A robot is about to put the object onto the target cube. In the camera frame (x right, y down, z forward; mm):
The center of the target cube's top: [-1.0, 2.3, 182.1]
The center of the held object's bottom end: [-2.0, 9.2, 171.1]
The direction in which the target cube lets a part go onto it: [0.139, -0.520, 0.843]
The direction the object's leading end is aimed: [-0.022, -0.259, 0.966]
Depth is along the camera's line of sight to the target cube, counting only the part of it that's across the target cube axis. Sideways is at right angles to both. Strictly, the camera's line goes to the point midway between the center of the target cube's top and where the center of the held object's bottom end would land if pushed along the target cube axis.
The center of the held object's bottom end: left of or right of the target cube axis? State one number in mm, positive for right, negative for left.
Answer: 0.8

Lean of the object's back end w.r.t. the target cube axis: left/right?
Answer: Right

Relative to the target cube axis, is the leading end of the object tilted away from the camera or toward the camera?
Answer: Away
